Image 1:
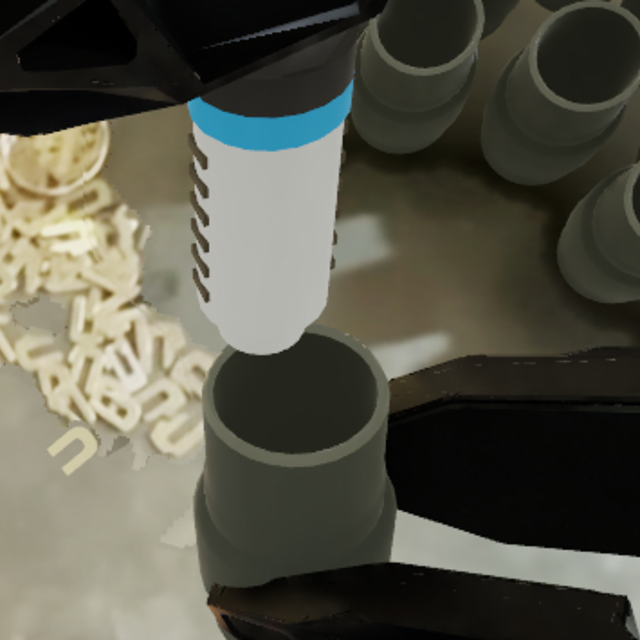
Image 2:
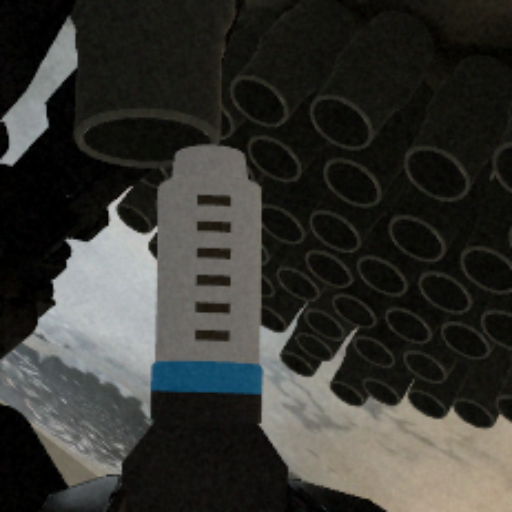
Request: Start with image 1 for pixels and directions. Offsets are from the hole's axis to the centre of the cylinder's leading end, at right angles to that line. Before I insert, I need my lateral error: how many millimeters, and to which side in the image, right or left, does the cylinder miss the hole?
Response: 4 mm, left
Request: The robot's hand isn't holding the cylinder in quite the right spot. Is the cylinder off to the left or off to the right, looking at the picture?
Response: It's off to the left.
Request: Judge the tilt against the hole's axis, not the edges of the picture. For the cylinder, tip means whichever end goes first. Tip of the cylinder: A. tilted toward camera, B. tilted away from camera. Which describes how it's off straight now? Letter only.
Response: A
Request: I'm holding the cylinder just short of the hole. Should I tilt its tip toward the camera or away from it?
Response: Away from the camera.
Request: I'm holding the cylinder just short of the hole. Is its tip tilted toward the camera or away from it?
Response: Toward the camera.
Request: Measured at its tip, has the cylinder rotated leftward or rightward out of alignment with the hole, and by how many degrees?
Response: Leftward, 3.3°
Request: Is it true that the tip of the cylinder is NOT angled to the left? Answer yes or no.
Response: no
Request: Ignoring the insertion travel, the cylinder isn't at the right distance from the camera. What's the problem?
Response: It's too far from the camera.
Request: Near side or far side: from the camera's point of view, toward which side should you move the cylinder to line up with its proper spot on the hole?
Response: Near side
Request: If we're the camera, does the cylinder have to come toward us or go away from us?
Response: toward us
